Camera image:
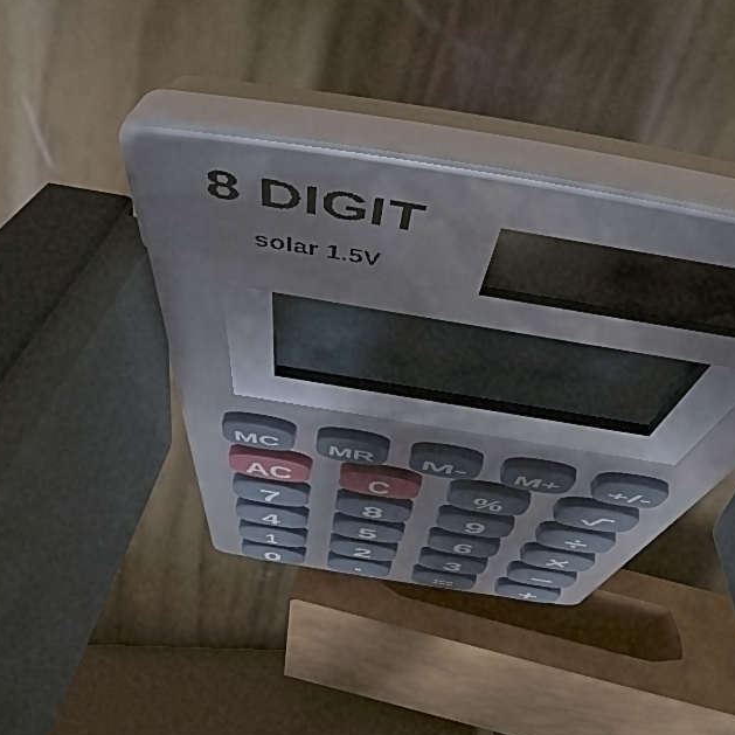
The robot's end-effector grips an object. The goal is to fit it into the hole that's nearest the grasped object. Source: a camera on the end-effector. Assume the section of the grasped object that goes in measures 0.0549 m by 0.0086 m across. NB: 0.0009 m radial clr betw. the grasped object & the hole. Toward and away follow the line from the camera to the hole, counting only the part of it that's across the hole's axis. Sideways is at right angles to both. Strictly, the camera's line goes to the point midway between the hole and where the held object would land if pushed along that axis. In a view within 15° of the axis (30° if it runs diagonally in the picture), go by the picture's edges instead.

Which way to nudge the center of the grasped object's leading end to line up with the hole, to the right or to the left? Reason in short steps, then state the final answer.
Leading end at (397, 560), hole at (528, 599)
Gap along the axis ≈ 23.6 mm
Pushed straight in, it lands at (379, 615)
Its miss has a component of 125.6 px to the left
Scale that way ≈ 5.85 px/mm
Offset = 125.6 / 5.85 = 21.5 mm
=> Right

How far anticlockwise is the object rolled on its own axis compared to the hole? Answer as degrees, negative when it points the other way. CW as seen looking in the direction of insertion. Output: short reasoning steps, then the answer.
Across its leading end, its midline runs from (227, 534) to (565, 586)
Matched to the hole, that would run from (232, 517) to (564, 604)
So it's rolled about 6° anticlockwise
=> 6

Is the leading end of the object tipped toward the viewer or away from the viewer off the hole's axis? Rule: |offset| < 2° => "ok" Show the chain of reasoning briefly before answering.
If it were straight, the object would be seen about 23° from end-on
It's seen about 17° from end-on
Its back end leans 23 - 17 = 6° toward the viewer, so its leading end points away from the viewer
=> Away

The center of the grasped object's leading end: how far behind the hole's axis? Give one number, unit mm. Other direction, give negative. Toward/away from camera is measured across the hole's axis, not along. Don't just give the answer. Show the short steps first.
Leading end at (397, 560), hole at (528, 599)
Gap along the axis ≈ 23.6 mm
Pushed straight in, it lands at (379, 615)
Its miss has a component of 94.6 px toward the viewer
Scale that way ≈ 5.61 px/mm
Offset = 94.6 / 5.61 = 16.9 mm
=> -16.9

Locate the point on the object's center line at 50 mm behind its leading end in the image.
(454, 411)

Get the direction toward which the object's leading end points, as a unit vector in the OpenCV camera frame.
[-0.13, 0.63, 0.76]
